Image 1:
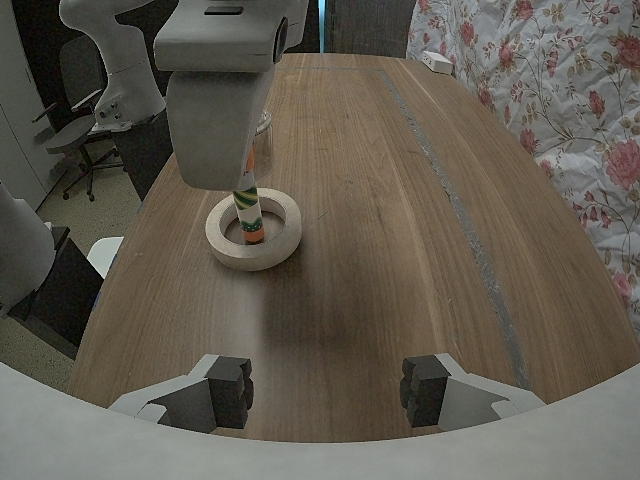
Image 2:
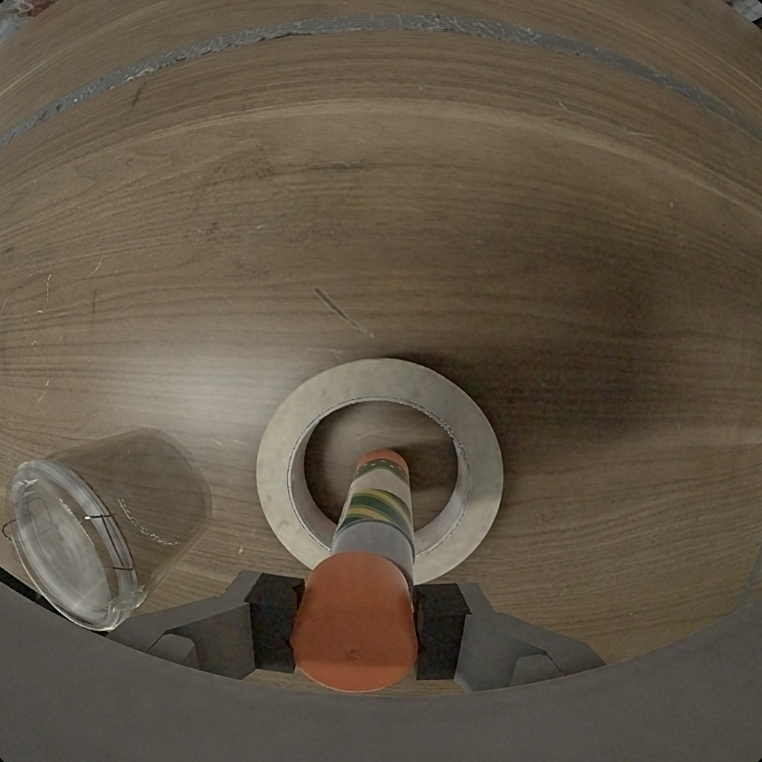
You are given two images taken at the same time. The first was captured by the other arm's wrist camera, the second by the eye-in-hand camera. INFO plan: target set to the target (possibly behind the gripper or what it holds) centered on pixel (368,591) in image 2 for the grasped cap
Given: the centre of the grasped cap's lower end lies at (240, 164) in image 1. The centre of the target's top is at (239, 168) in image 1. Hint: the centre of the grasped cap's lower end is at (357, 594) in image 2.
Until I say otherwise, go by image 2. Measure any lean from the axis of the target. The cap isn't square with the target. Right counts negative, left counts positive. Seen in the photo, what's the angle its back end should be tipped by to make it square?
3.1°

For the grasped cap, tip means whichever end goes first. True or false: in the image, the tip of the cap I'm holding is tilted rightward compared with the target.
False

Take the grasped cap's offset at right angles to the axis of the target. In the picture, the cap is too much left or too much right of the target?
Too much left

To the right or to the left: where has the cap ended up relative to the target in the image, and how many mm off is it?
To the left, 2.7 mm

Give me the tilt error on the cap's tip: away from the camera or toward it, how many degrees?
Away from the camera, 5.6°

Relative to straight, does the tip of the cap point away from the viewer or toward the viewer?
away

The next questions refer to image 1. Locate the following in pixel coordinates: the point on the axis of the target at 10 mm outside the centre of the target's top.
(238, 160)

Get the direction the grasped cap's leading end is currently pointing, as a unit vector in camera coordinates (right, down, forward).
[-0.10, 0.60, 0.79]

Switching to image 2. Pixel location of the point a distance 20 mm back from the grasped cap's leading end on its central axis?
(353, 642)

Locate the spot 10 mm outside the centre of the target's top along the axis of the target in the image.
(364, 615)

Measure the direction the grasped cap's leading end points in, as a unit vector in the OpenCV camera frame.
[-0.02, 0.00, 1.00]

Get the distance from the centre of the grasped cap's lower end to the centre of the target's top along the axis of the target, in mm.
2.5 mm

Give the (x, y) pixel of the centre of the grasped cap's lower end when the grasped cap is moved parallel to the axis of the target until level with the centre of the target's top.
(358, 588)

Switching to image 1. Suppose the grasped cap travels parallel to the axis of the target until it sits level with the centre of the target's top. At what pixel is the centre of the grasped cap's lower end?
(241, 166)

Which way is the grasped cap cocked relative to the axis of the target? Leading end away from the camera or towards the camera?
away

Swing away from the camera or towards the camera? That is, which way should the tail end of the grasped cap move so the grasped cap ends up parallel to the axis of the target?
away

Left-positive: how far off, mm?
-1.4 mm
